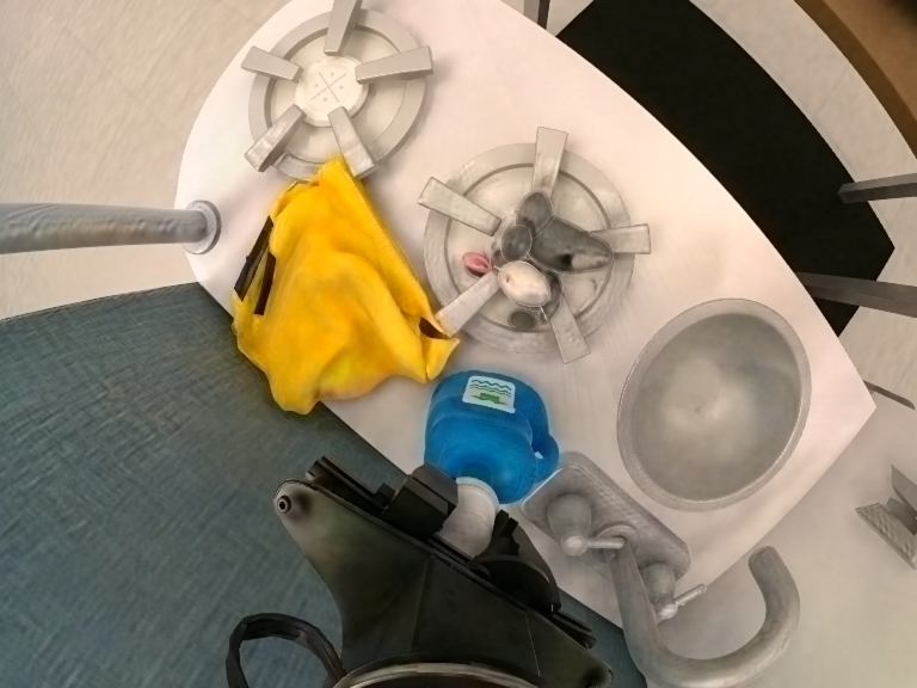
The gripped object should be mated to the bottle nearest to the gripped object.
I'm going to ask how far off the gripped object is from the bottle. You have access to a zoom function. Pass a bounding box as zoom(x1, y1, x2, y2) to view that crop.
zoom(390, 400, 560, 570)
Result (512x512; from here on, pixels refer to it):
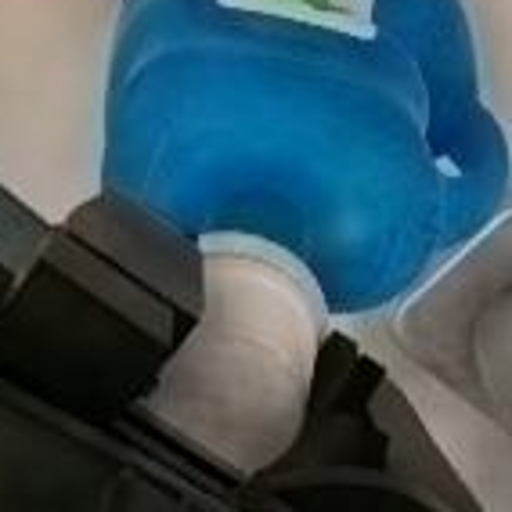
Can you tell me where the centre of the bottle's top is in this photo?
(249, 276)
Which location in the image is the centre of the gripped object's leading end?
(228, 320)
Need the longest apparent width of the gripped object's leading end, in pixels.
198 px
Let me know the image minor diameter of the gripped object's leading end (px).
176 px
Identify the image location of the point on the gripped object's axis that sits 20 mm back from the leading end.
(220, 392)
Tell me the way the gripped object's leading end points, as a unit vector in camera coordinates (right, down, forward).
[0.06, -0.05, 1.00]
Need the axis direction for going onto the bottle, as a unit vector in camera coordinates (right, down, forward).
[0.12, -0.19, 0.97]
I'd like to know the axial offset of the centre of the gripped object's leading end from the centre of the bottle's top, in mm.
17.2 mm
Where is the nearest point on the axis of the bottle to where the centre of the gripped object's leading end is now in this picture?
(237, 342)
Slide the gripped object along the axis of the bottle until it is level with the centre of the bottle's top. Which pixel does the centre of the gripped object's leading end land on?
(241, 255)
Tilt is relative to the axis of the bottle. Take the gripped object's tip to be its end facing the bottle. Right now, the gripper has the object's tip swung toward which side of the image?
Left
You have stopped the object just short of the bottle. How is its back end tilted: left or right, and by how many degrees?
Right, 2°
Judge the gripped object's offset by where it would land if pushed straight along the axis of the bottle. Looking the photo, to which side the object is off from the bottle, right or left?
Left
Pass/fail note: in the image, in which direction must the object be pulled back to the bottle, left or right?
Right
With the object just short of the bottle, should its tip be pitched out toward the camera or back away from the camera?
Out toward the camera
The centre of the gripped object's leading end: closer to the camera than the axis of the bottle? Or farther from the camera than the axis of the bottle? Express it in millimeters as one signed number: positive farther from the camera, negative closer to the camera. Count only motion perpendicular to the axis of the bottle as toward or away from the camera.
-3.1
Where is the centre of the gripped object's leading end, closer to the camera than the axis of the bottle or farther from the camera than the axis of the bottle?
Closer
